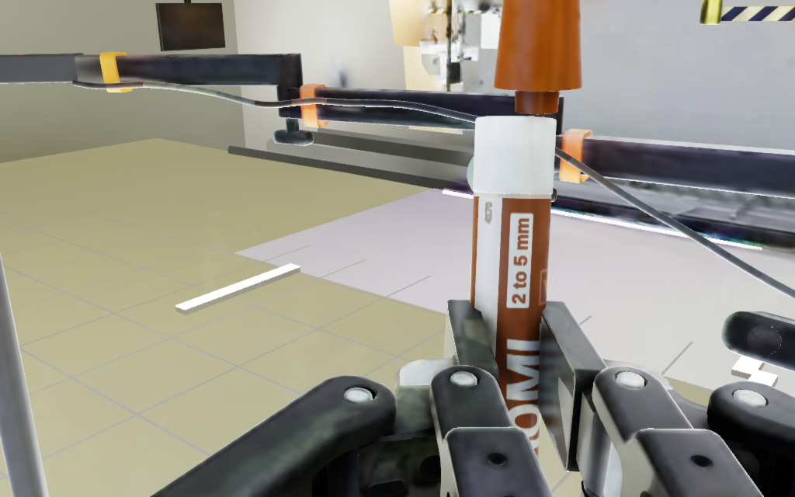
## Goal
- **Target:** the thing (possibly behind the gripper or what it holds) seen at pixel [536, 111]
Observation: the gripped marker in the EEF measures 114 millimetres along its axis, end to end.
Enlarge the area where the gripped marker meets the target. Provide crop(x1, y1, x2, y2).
crop(430, 80, 610, 260)
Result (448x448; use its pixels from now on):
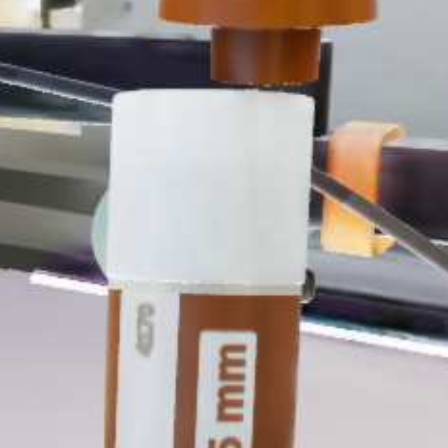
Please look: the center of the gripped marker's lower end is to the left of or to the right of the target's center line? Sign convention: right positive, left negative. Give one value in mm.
-4.4
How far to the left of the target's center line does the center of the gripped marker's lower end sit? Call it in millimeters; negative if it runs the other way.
4.4
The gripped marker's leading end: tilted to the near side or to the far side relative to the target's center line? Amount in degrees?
Far side, 12.2 degrees
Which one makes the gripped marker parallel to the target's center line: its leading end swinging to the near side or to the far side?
Near side
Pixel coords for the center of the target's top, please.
[264, 78]
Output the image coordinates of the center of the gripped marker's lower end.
[212, 96]
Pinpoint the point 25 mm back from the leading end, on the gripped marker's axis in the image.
[200, 373]
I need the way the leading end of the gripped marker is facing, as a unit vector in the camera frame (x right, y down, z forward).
[0.03, -0.99, -0.11]
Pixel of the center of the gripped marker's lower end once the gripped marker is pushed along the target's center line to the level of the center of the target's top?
[213, 72]
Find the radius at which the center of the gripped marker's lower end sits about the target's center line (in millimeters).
5.7 mm
